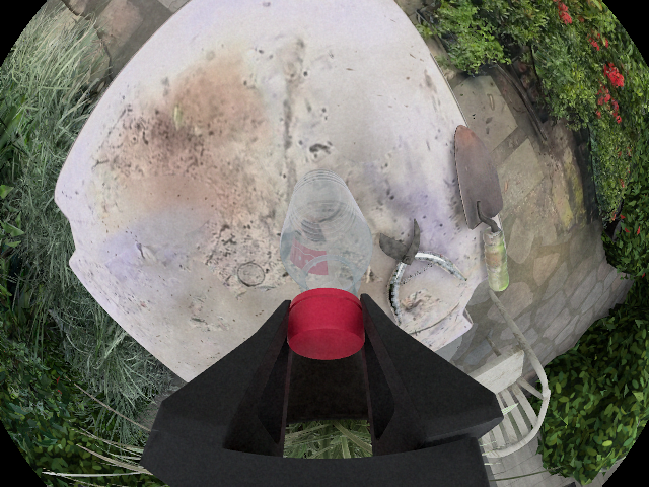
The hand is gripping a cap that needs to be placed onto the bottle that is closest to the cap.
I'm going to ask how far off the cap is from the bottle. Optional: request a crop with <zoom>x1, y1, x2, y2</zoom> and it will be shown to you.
<zoom>270, 260, 410, 400</zoom>
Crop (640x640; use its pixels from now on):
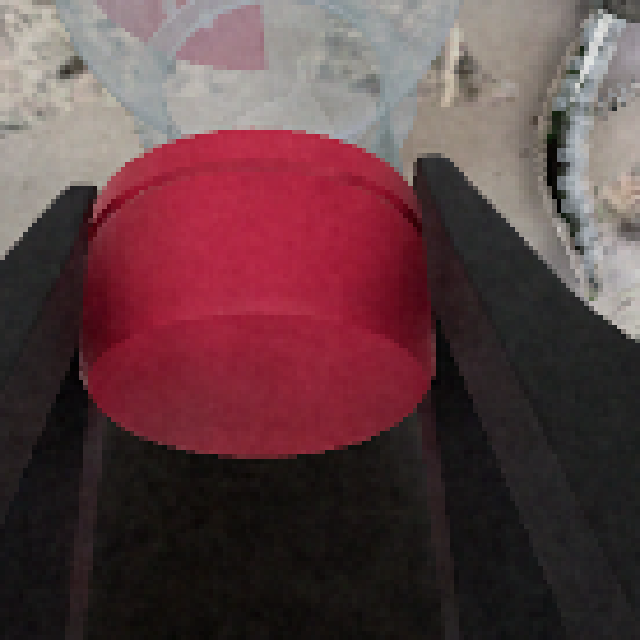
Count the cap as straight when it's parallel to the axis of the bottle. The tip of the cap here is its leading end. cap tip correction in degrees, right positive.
-4
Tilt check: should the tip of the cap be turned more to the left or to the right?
left
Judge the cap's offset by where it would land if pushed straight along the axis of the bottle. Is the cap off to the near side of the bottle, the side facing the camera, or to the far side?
near
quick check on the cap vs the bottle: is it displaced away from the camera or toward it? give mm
toward the camera, 3 mm
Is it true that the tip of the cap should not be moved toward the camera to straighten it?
Yes
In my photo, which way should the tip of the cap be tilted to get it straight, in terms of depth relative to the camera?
Away from the camera
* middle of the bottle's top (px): (284, 192)
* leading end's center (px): (257, 229)
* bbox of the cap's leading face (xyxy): [92, 127, 422, 311]
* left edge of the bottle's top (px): (164, 202)
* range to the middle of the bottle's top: 12.2 cm
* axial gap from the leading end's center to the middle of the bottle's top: 0.9 cm
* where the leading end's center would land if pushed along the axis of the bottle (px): (253, 173)
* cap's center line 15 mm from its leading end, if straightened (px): (265, 341)
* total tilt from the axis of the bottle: 15°
